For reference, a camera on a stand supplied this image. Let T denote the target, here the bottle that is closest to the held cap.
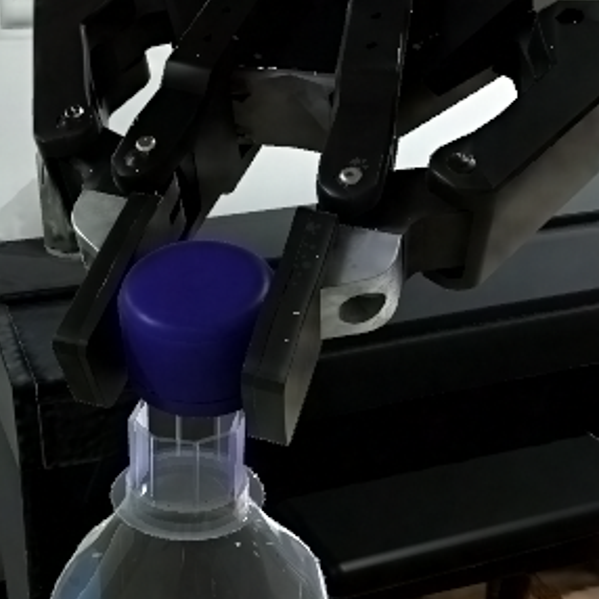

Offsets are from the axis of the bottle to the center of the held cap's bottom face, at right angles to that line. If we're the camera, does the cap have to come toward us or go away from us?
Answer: away from us
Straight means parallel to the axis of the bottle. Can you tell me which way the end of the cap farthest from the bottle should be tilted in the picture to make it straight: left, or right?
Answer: Right
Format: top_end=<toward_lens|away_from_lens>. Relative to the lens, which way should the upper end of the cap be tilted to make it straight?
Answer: top_end=away_from_lens
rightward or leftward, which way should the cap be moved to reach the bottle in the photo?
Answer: leftward
